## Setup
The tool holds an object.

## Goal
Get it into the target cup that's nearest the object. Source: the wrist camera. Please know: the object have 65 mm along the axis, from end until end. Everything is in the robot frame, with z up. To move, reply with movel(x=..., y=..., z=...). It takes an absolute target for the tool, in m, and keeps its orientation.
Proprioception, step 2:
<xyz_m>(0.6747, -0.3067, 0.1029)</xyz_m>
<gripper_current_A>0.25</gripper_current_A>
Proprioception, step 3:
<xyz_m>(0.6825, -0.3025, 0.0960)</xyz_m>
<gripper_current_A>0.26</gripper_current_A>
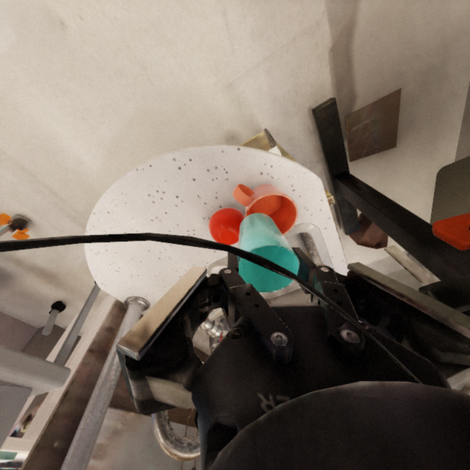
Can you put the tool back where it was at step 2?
movel(x=0.6747, y=-0.3067, z=0.1029)

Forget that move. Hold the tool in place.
movel(x=0.6825, y=-0.3025, z=0.0960)

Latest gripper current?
0.26 A
